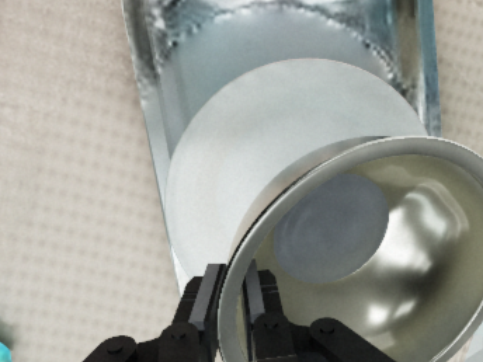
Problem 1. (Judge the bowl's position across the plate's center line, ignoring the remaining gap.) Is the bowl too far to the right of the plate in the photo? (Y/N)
N
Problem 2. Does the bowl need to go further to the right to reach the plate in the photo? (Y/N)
Y
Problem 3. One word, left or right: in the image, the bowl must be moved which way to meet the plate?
right
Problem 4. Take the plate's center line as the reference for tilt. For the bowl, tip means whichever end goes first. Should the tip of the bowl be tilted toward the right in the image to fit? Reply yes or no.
yes
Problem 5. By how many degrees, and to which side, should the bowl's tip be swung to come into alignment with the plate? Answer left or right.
9 degrees, right
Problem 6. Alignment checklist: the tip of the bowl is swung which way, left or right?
left
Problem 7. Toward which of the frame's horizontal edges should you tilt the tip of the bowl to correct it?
Toward the bottom edge
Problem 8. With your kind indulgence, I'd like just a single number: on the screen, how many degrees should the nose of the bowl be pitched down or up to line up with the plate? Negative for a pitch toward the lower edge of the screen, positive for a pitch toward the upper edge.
-13°
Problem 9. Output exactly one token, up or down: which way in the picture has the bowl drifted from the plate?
up
